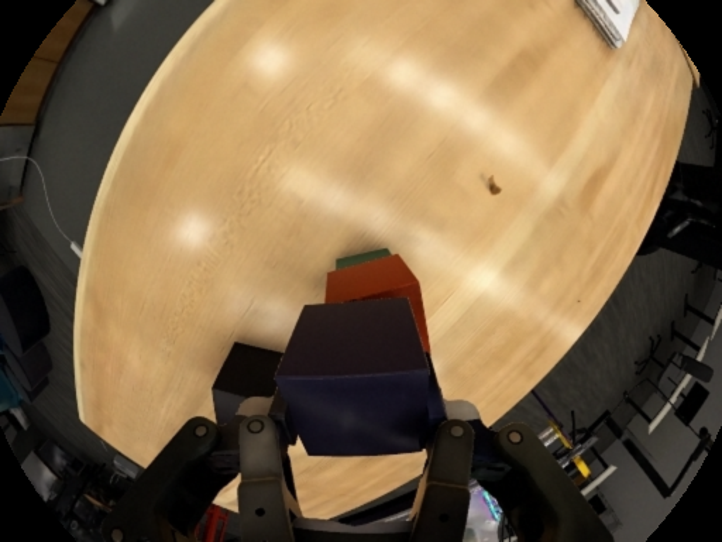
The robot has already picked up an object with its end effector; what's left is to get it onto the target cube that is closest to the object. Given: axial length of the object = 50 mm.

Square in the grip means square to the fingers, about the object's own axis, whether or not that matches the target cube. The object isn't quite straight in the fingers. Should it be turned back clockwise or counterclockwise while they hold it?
It should be turned back clockwise, 6 degrees.
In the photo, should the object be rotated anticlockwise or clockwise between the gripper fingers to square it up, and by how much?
It should be rotated 6° clockwise between the fingers.
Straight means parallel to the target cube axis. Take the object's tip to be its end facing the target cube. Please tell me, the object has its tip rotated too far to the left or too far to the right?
Too far to the right.
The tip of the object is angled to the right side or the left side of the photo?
It is angled to the right side.
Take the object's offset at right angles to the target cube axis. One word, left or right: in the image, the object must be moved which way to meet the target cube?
right
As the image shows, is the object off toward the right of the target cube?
No
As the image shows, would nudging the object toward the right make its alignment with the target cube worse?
No
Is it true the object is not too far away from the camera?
Yes
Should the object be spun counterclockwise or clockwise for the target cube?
Counterclockwise
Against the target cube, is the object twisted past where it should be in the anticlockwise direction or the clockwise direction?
clockwise
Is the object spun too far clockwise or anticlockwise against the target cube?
clockwise
